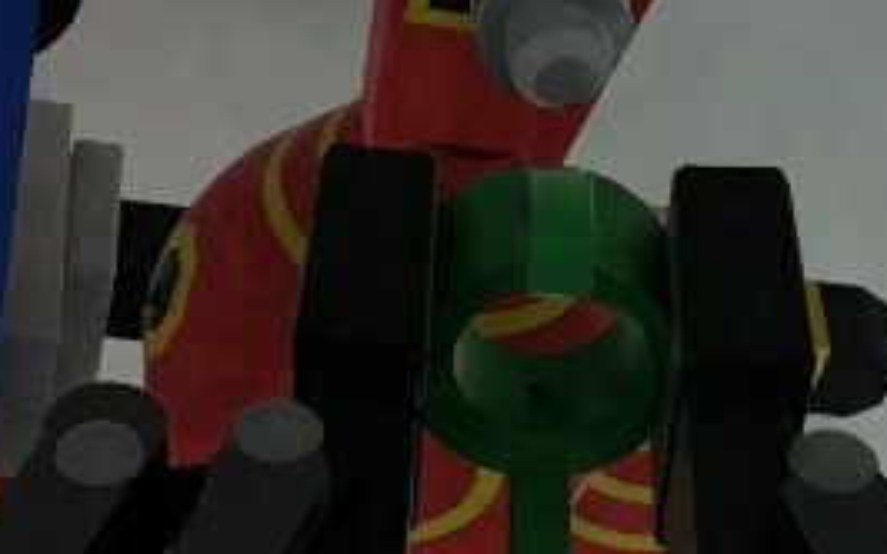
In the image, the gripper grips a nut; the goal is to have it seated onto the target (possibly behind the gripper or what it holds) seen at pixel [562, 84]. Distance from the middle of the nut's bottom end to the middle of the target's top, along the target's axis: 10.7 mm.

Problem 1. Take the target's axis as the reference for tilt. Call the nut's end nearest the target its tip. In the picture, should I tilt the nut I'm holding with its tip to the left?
Yes
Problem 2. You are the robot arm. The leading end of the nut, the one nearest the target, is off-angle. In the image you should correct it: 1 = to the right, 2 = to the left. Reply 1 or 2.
2
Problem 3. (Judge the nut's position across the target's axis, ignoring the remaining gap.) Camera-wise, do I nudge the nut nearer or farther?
nearer
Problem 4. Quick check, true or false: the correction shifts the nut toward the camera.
True
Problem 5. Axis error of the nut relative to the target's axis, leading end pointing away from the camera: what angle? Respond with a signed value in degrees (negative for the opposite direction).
9
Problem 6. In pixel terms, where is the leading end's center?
(540, 271)
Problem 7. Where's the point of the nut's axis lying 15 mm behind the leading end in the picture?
(546, 413)
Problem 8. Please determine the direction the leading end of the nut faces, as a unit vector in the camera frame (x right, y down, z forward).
[0.00, -0.59, 0.81]
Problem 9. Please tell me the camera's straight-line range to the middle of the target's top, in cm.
17.9 cm
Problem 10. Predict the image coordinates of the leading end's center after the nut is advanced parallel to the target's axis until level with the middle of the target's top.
(527, 163)
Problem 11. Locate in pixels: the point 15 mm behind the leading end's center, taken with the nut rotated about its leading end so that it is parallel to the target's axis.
(560, 440)
